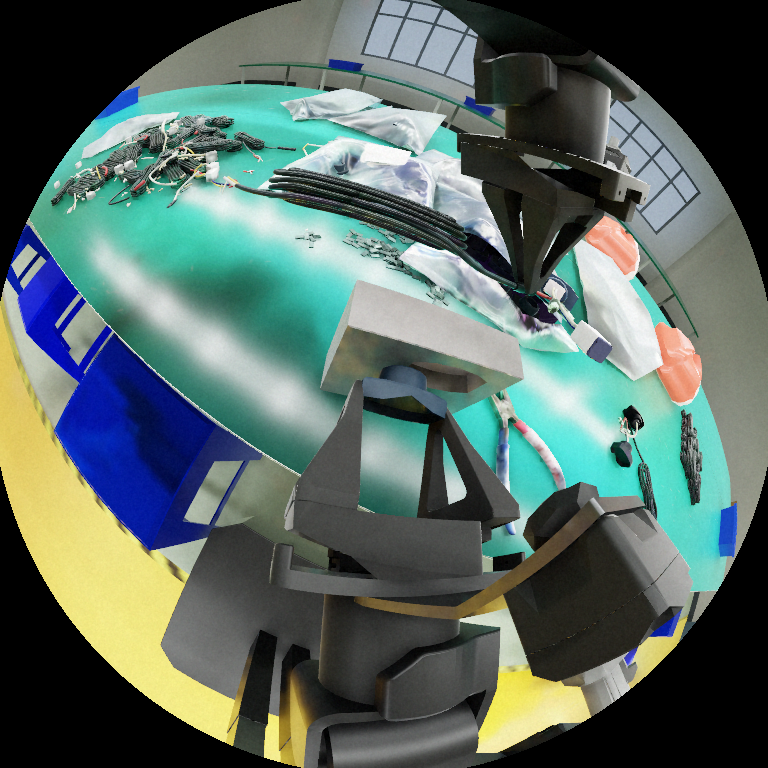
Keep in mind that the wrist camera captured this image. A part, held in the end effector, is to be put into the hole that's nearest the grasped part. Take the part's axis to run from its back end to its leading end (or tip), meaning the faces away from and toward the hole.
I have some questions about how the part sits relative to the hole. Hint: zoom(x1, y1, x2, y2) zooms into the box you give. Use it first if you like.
zoom(250, 210, 590, 550)
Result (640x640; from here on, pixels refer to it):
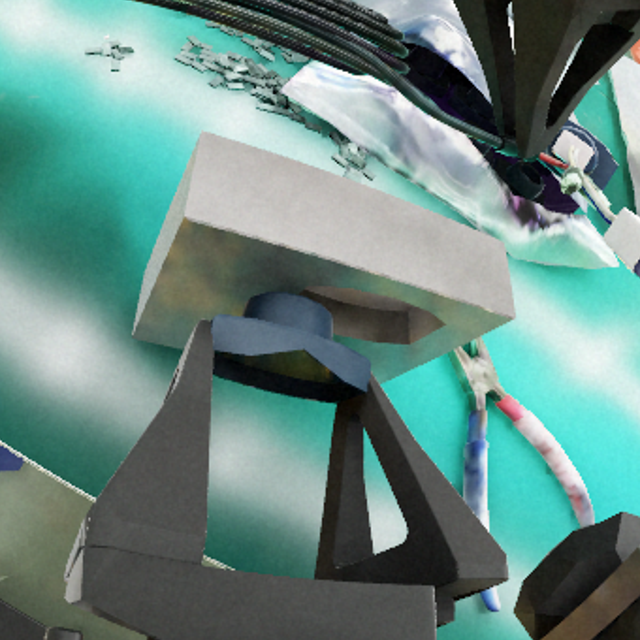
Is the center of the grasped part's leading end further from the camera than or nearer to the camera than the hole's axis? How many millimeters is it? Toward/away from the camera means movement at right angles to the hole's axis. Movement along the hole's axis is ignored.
nearer, 15.4 mm
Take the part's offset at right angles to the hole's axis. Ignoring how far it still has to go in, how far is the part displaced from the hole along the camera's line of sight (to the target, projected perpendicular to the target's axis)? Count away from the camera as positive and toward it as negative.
-15.4 mm
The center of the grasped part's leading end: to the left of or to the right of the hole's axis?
left
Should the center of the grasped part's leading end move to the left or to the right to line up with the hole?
right
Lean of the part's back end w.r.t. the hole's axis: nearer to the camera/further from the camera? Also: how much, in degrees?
further, 1 degree
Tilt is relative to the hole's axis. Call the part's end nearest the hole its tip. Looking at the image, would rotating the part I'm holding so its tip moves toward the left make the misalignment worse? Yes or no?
No
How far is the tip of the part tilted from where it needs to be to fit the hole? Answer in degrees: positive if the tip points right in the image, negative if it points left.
+5°
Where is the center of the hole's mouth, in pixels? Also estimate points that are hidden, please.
(365, 318)
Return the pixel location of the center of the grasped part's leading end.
(290, 308)
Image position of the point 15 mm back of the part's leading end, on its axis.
(283, 353)
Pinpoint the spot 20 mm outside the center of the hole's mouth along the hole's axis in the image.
(365, 373)
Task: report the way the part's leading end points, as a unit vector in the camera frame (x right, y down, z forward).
[0.16, -0.91, 0.37]
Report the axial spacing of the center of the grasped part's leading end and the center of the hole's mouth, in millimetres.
4.6 mm
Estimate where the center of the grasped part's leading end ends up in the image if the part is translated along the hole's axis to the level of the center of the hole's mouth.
(290, 295)
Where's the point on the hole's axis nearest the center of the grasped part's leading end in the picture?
(365, 330)
